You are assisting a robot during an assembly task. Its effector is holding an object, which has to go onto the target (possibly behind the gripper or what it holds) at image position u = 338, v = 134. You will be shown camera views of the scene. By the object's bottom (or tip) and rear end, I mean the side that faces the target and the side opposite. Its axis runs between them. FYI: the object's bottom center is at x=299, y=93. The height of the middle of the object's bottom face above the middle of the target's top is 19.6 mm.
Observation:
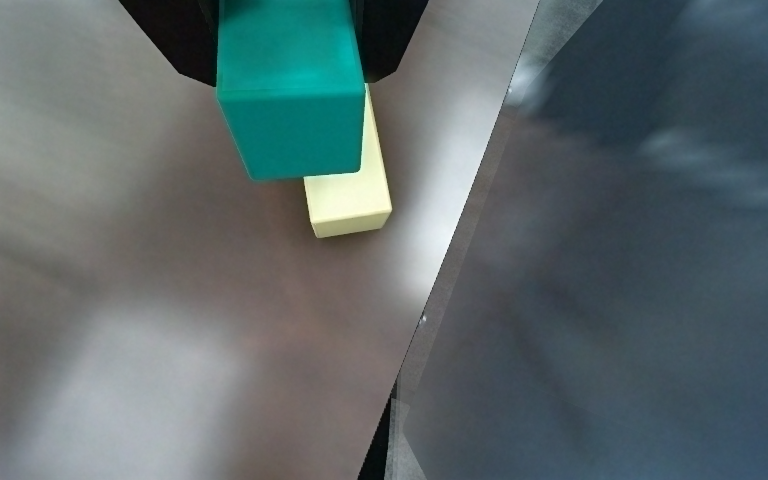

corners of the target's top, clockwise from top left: x=284, y=60, x=363, y=54, x=393, y=212, x=309, y=224
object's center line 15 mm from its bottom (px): x=292, y=48
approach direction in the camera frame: [-0.13, 0.18, 0.98]
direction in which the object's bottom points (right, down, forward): [-0.09, 0.42, 0.90]
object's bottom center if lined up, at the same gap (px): x=338, y=104
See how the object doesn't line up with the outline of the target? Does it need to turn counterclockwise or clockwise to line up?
counterclockwise
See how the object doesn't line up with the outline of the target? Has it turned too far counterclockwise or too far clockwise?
clockwise
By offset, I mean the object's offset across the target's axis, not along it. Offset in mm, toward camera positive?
-4 mm
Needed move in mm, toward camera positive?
4 mm
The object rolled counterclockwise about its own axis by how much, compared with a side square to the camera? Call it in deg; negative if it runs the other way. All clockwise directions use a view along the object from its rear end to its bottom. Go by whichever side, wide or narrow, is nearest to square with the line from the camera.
-2.4
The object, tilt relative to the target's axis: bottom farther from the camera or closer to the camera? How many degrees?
14.8° closer
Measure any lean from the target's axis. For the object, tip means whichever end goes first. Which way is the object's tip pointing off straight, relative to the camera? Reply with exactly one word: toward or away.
toward
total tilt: 14.8°
